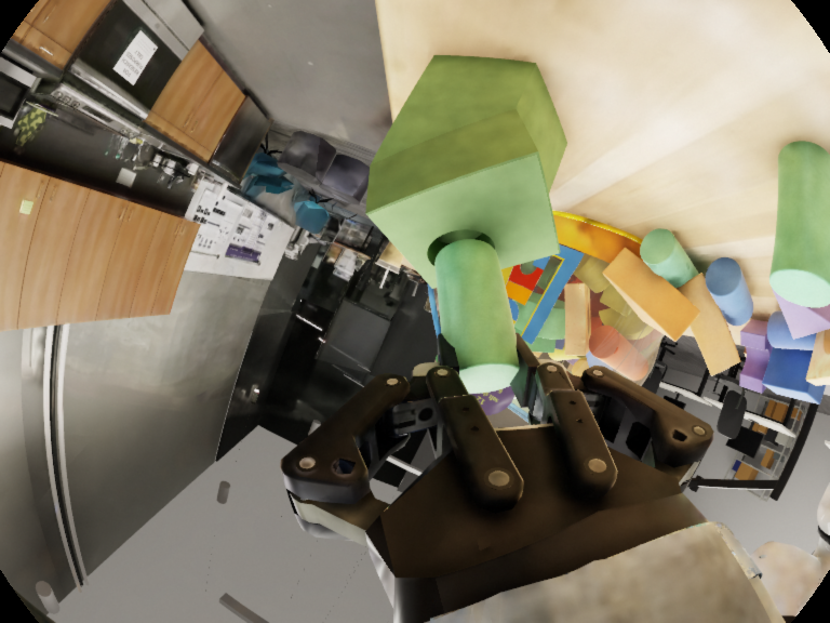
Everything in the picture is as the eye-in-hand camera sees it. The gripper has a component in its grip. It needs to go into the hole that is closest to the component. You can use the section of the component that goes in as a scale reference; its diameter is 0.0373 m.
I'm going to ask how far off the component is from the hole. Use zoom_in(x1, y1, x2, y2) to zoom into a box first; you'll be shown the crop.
zoom_in(340, 170, 580, 410)
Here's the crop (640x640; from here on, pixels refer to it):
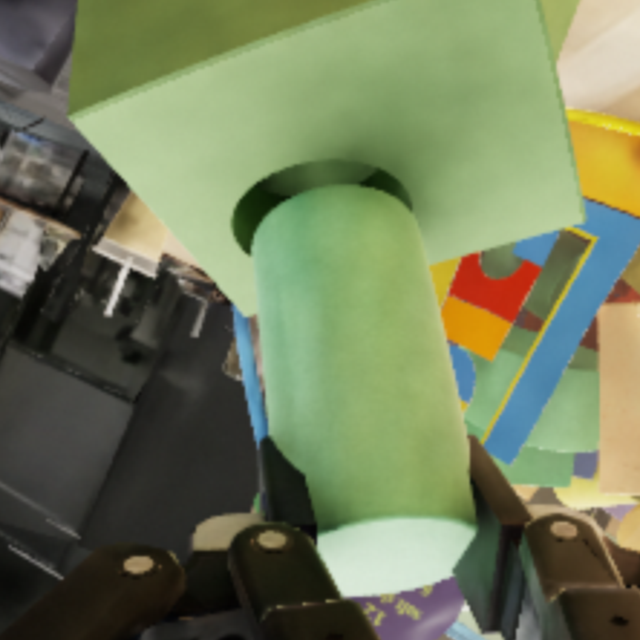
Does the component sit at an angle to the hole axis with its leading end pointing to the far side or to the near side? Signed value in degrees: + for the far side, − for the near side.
+5
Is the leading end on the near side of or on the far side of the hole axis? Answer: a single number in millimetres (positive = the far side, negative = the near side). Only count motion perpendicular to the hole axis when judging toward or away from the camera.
+2.1
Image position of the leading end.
(335, 243)
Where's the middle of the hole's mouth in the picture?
(322, 220)
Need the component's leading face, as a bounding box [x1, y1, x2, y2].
[251, 182, 419, 296]
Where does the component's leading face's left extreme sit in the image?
(251, 255)
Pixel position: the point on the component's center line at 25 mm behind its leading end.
(349, 336)
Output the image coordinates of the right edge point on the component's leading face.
(419, 232)
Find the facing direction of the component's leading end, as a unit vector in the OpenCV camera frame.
[-0.02, -0.83, 0.55]
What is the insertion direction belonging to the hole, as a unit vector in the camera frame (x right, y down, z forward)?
[-0.03, -0.88, 0.47]
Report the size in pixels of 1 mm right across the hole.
4.6
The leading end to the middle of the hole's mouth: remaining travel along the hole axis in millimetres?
5.0 mm
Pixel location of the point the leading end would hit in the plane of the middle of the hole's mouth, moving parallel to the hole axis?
(333, 225)
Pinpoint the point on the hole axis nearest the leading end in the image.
(325, 239)
